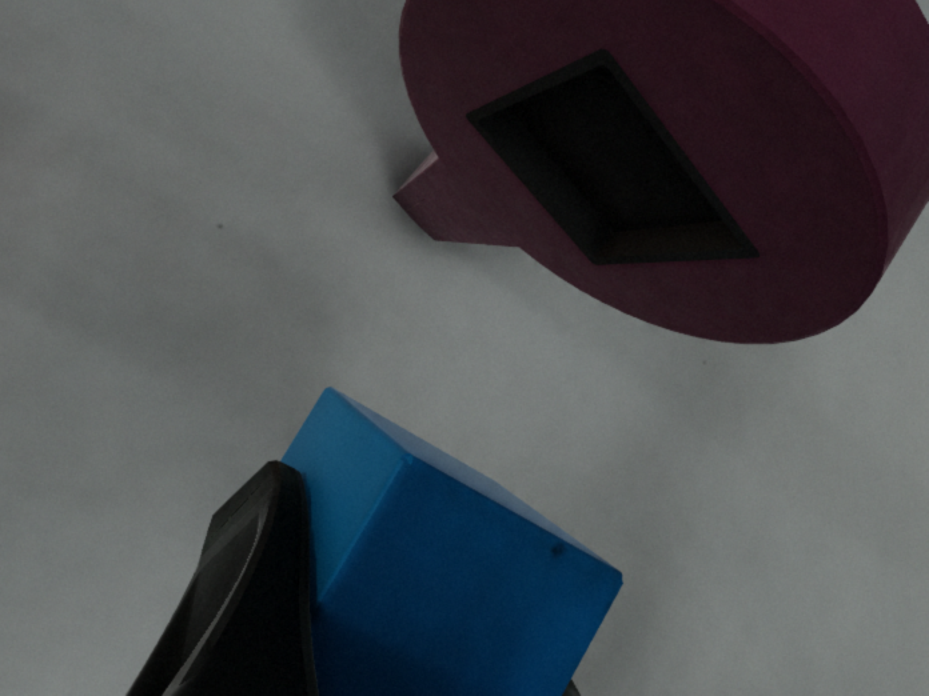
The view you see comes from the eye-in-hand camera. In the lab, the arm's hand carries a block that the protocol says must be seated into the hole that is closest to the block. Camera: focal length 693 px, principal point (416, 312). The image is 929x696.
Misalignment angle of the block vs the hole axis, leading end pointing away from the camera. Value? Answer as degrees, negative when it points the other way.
-10

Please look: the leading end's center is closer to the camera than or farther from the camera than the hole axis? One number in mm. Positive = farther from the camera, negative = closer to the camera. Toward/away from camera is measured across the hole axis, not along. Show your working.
Leading end at (463, 470), hole at (598, 179)
Gap along the axis ≈ 78.4 mm
Pushed straight in, it lands at (673, 187)
Its miss has a component of 35.8 px closer to the camera
Scale that way ≈ 2.45 px/mm
Offset = 35.8 / 2.45 = 14.6 mm
=> -14.6

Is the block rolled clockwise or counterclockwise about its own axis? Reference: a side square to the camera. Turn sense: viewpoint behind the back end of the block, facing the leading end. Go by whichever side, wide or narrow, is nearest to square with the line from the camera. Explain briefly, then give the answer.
Across its leading end, its midline runs from (359, 411) to (553, 522)
Square to the camera, that would run from (355, 404) to (577, 542)
So it's rolled about 32° clockwise
=> clockwise

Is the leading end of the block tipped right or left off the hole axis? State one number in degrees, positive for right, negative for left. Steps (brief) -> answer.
Leading end at (463, 470)
30 mm back along its center line: (382, 608)
If it were straight, that would be at (365, 601)
The difference has a component of 19.4 px right
At about 5.44 px/mm, that's 19.4 / 5.44 = 3.6 mm
Its back end leans asin(3.6 / 30) = 7° that way, so its leading end points left
=> -7
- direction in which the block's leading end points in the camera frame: [0.52, -0.85, 0.10]
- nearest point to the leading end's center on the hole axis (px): (400, 430)
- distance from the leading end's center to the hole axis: 21.0 mm
